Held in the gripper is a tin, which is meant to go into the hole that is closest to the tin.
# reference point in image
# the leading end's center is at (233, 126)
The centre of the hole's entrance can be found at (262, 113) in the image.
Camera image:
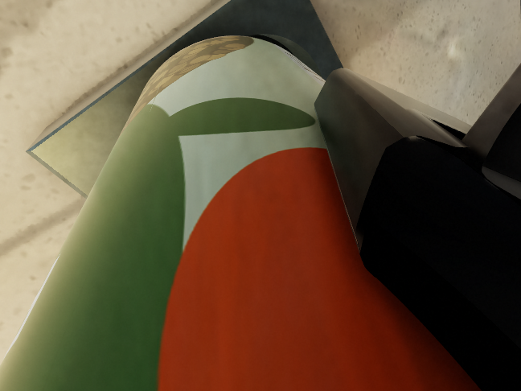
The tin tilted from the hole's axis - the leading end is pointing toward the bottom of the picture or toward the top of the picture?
Up

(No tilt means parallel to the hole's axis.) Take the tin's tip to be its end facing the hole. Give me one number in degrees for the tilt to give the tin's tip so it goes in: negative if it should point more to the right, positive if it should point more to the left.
+13°

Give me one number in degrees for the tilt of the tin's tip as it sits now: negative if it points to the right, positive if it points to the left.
-13°

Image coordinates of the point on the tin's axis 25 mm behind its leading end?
(241, 163)

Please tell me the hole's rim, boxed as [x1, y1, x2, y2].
[185, 34, 325, 185]

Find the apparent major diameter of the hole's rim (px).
156

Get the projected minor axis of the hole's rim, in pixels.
135

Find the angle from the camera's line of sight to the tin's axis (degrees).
29

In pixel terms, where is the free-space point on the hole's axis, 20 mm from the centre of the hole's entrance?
(283, 125)

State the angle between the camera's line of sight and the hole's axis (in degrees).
31

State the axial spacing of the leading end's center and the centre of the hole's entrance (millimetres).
15.3

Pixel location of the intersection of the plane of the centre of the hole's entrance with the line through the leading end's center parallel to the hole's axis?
(222, 116)
